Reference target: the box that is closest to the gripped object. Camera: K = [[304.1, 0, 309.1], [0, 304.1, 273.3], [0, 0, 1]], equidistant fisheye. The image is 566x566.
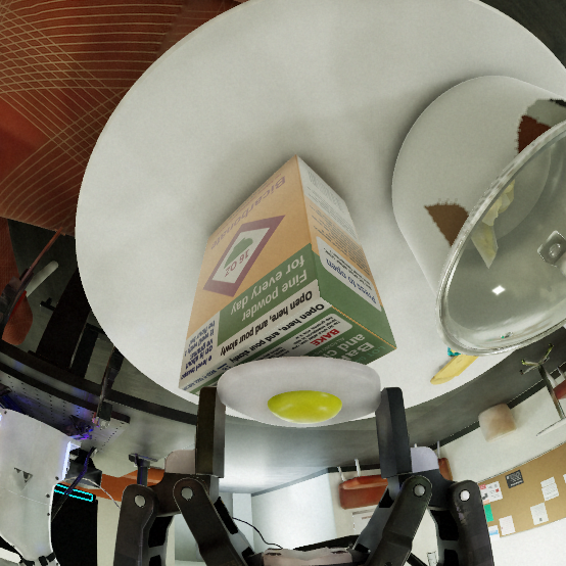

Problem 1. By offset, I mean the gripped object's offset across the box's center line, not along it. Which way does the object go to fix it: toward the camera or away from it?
Toward the camera, 4.7 mm.
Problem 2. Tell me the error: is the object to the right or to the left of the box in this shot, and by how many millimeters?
To the right, 10.3 millimeters
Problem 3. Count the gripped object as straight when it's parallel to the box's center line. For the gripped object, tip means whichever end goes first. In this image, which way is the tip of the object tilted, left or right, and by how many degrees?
Right, 4 degrees
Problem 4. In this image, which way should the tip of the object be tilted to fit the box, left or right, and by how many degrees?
Left, 4 degrees
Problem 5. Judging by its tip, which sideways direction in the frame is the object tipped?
Right
